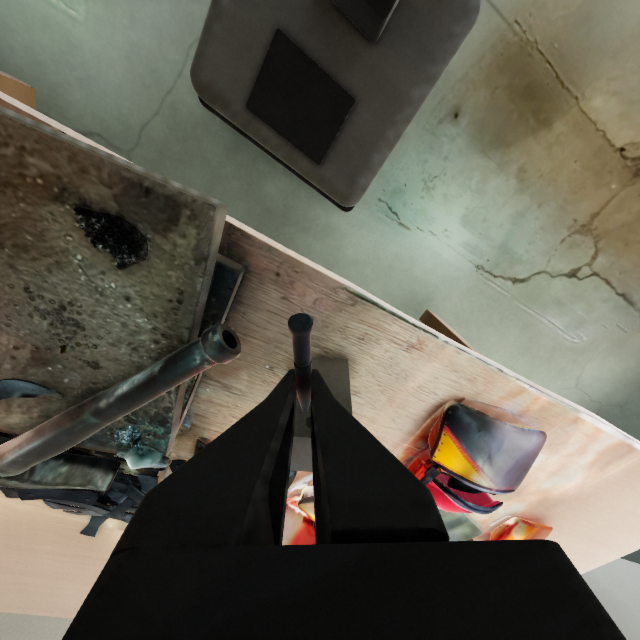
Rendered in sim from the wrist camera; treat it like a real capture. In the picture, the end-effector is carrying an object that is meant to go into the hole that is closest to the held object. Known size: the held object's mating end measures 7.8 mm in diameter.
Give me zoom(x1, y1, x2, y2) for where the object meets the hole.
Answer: zoom(270, 350, 370, 450)
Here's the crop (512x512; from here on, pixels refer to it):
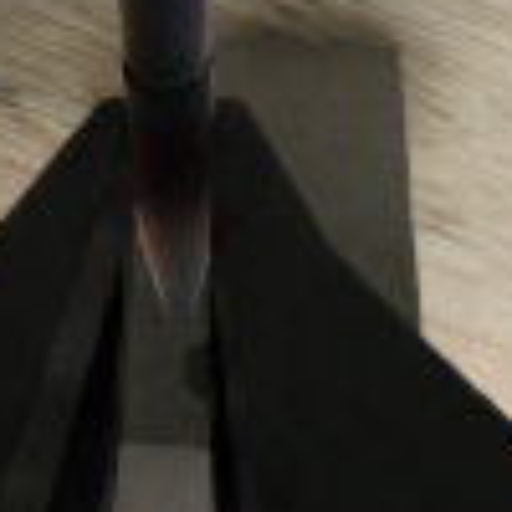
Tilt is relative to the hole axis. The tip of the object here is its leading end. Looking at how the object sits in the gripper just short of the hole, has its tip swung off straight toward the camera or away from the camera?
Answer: Its tip has swung 20° away from the camera.
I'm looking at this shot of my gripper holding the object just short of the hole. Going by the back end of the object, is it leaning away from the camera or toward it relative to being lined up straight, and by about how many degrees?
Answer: Toward the camera, 20°
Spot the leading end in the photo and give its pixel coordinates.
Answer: (180, 312)
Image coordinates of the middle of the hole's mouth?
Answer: (216, 368)
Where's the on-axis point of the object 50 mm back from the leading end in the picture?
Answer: (168, 73)
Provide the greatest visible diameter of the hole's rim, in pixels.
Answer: 75 px
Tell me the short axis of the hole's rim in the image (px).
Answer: 63 px
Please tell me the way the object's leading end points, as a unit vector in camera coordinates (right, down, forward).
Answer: [-0.02, 0.69, 0.72]
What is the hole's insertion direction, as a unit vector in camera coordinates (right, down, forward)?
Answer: [-0.03, 0.89, 0.45]
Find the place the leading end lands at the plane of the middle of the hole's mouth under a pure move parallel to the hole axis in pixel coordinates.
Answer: (180, 370)
